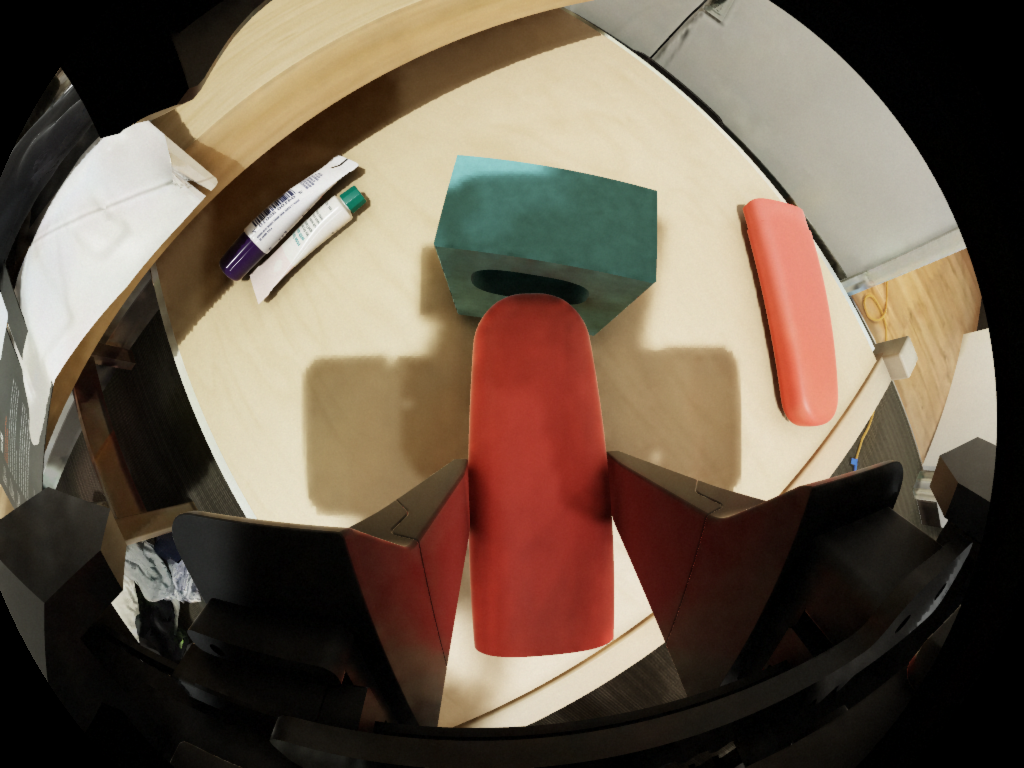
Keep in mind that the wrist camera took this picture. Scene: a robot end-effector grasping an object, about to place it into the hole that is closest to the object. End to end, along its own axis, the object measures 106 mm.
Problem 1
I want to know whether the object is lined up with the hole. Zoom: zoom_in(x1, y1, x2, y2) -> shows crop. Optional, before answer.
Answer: zoom_in(240, 220, 770, 750)
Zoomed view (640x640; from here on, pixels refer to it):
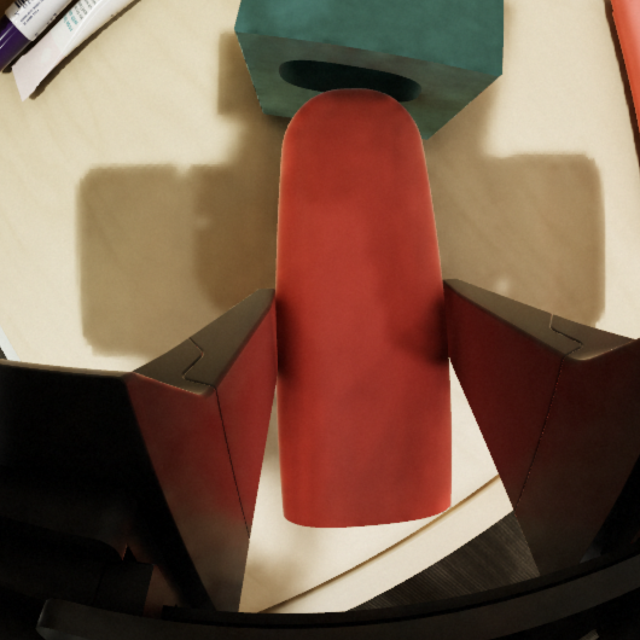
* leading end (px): (349,94)
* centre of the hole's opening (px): (349,82)
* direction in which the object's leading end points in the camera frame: [-0.04, -0.98, 0.17]
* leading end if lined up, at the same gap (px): (348,91)
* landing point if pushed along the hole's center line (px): (350,85)

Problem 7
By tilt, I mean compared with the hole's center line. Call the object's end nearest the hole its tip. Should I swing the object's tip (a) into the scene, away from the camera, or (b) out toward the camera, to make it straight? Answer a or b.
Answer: b

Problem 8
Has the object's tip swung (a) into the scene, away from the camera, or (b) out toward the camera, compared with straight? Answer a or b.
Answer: a

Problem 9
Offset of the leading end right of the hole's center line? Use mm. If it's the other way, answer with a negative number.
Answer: 0

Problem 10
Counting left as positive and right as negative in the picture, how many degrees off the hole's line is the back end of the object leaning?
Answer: -10.9°

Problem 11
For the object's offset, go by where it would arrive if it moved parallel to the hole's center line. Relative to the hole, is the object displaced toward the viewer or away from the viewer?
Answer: Away from the viewer
